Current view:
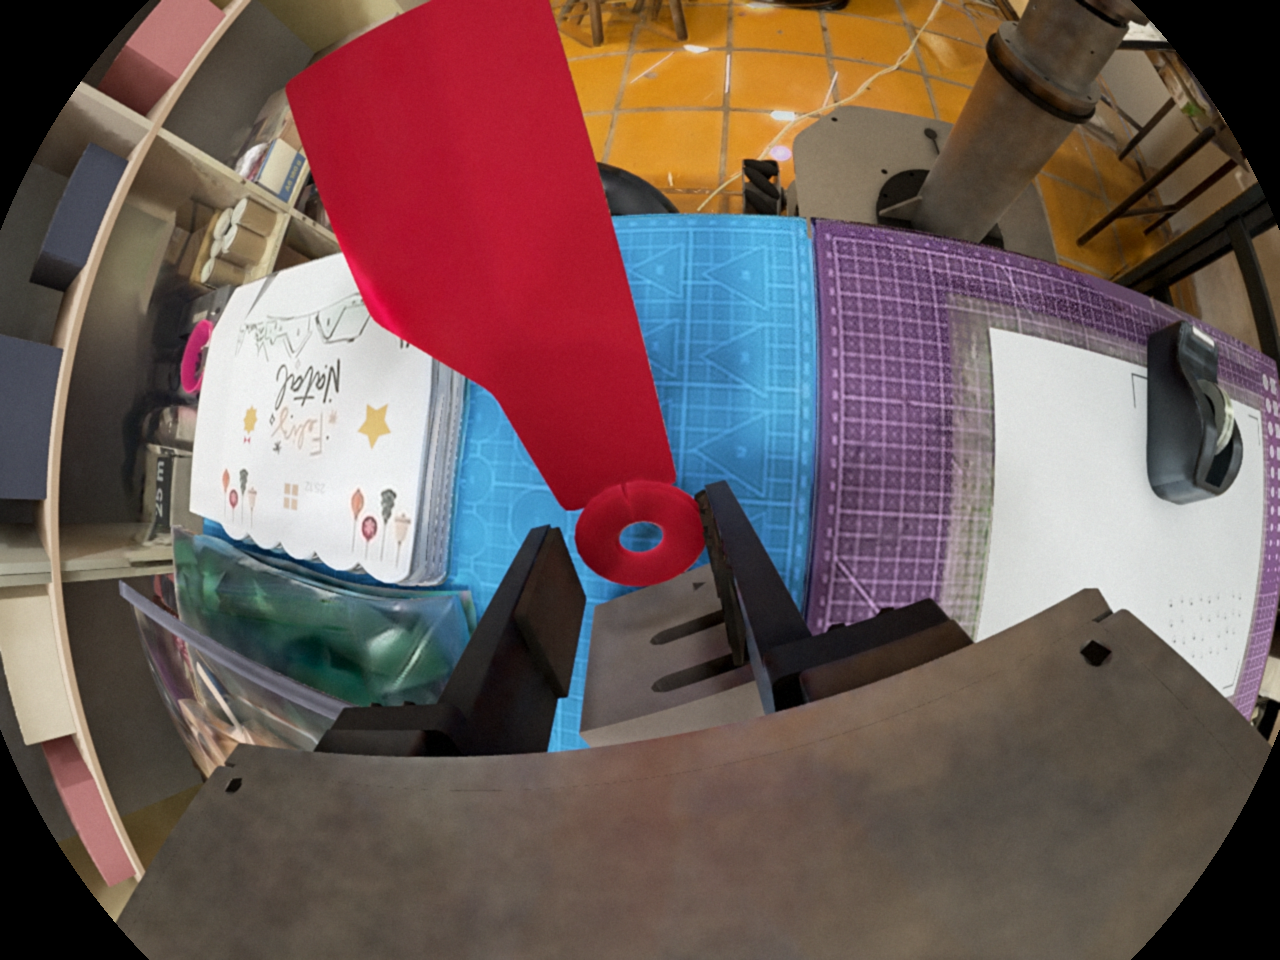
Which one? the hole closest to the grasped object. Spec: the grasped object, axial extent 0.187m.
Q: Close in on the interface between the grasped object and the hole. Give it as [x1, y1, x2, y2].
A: [320, 180, 990, 850]
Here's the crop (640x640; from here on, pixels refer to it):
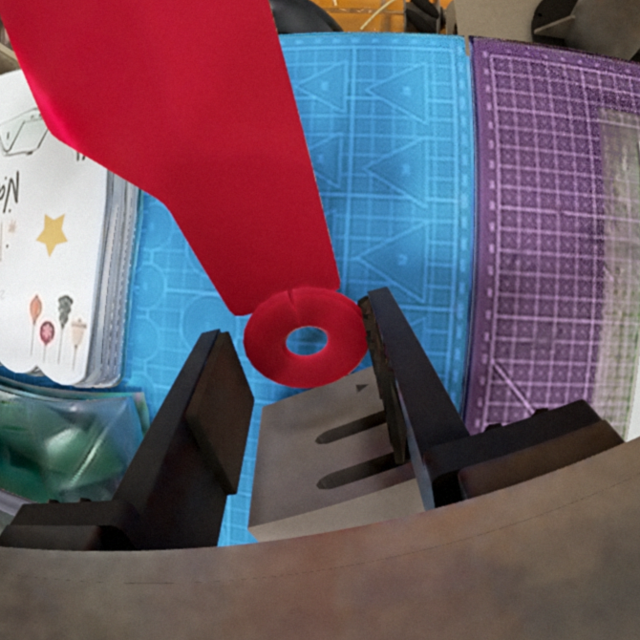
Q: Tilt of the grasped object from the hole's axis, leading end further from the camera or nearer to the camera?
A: further
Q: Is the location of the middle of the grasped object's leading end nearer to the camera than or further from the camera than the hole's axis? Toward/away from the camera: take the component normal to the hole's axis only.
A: nearer
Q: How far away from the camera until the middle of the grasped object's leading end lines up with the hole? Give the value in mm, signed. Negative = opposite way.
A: 2.8
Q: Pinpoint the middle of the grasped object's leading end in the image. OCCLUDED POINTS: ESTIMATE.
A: (330, 383)
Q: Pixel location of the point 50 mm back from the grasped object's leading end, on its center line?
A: (260, 255)
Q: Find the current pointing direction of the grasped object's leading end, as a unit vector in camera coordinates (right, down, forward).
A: [0.41, 0.80, 0.43]
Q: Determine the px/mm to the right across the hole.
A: 2.8
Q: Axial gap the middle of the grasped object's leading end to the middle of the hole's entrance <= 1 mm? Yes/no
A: no
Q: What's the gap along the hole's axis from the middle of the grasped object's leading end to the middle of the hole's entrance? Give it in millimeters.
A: 24.3 mm
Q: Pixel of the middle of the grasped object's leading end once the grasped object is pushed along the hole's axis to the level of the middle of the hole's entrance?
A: (357, 433)
